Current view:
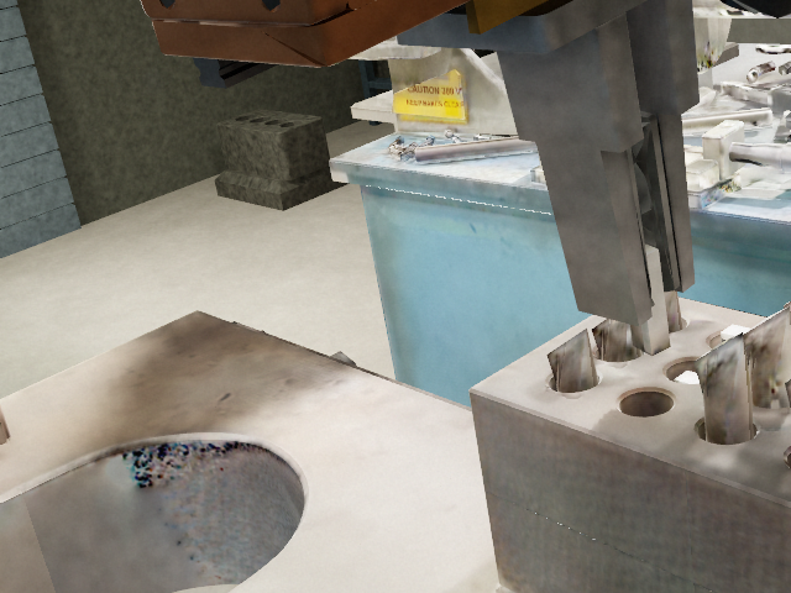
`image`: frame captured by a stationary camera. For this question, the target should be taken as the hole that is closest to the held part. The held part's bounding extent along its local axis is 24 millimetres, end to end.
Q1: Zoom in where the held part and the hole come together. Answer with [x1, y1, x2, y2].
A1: [570, 310, 730, 470]
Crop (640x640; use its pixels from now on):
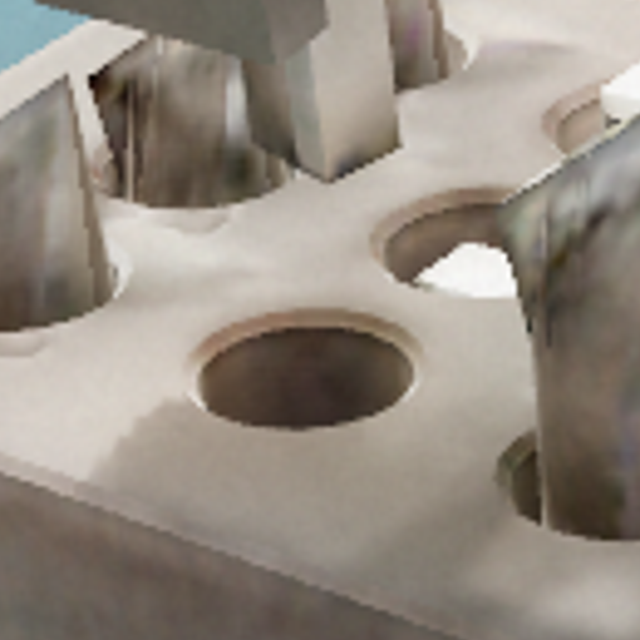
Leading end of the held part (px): (322, 149)
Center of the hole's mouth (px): (303, 368)
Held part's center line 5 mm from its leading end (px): (311, 70)
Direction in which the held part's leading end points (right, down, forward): [0.21, 0.86, 0.46]
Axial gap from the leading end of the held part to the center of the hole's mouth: 12.1 mm
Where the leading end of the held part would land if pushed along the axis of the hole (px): (339, 348)
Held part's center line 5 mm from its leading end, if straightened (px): (314, 65)
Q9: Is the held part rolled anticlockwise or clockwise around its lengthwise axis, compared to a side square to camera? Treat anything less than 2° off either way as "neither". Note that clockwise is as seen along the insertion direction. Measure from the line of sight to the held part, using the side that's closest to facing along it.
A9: Anticlockwise
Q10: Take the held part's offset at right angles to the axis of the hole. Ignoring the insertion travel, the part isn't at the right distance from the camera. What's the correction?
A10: Bring it closer to the camera.
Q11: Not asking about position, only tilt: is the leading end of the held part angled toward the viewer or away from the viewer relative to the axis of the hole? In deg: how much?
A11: 6° away
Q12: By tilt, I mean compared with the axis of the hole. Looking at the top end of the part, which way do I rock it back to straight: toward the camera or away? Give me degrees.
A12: Away from the camera, 6°
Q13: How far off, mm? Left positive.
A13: -2.0 mm
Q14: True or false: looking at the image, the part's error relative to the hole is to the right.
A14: True
